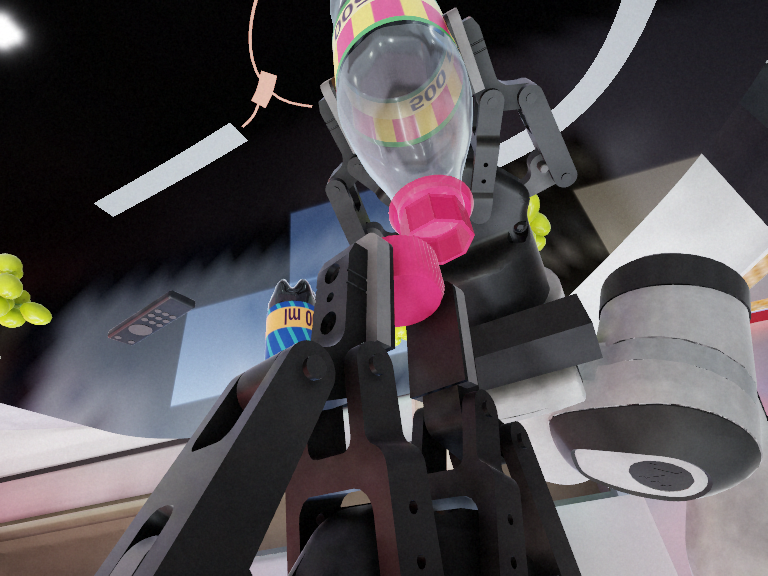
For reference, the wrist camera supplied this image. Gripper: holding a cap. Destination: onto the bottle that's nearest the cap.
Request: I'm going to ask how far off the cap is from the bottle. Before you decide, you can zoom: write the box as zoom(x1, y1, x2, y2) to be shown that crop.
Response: zoom(230, 110, 540, 420)
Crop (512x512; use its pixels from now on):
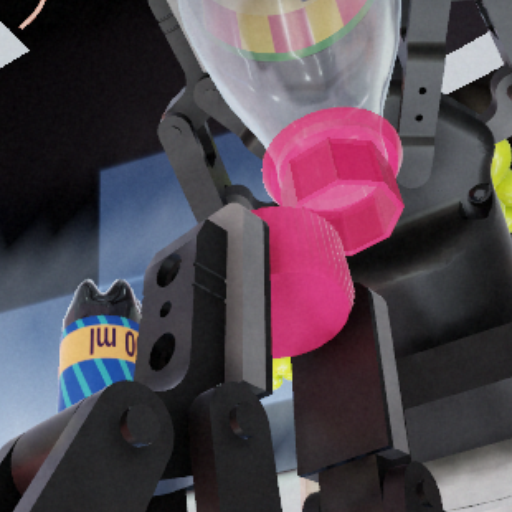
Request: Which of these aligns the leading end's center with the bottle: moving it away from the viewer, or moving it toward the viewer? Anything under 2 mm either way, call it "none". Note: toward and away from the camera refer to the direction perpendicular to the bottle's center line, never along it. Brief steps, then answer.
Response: Leading end at (270, 259), bottle at (345, 220)
Gap along the axis ≈ 5.6 mm
Pushed straight on, it lands at (267, 239)
Its miss has a component of 1.9 px away from the viewer
Scale that way ≈ 3.01 px/mm
Offset = 1.9 / 3.01 = 0.6 mm
=> none
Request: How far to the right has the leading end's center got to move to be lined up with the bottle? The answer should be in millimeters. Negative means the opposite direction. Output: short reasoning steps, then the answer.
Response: Leading end at (270, 259), bottle at (345, 220)
Gap along the axis ≈ 5.6 mm
Pushed straight on, it lands at (267, 239)
Its miss has a component of 80.7 px to the left
Scale that way ≈ 4.68 px/mm
Offset = 80.7 / 4.68 = 17.2 mm
=> 17.2
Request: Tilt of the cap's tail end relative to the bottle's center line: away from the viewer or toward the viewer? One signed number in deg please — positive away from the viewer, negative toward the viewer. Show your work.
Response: If it were straight, the cap would be seen about 52° from end-on
It's seen about 47° from end-on
Its tail end leans 52 - 47 = 5° toward the viewer, so its leading end points away from the viewer
=> -5
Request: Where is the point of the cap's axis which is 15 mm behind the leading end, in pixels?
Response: (280, 314)
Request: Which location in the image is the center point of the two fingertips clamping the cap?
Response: (281, 296)
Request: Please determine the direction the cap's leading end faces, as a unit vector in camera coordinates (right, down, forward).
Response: [-0.11, -0.76, 0.64]
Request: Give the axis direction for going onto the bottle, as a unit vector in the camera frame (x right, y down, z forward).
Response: [-0.12, -0.80, 0.58]
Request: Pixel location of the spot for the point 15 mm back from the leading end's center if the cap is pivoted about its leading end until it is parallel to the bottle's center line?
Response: (280, 318)
